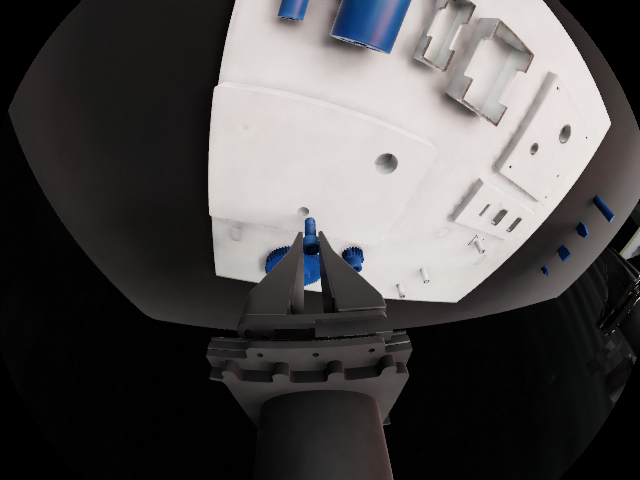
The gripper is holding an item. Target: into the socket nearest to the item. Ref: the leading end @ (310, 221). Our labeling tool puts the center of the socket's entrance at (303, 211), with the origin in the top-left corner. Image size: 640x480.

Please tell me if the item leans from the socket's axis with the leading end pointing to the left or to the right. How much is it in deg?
Left, 2 degrees
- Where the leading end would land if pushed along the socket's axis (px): (310, 213)
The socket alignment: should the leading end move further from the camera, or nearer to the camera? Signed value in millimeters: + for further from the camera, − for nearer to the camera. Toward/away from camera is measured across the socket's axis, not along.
-1
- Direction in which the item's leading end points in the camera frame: [-0.05, -0.72, 0.69]
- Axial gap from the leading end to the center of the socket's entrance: 9 mm
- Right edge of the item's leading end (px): (315, 221)
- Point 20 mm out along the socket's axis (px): (302, 229)
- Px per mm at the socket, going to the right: 1.3
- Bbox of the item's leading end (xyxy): [304, 217, 315, 225]
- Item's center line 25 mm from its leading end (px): (310, 246)
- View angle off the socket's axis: 40 degrees
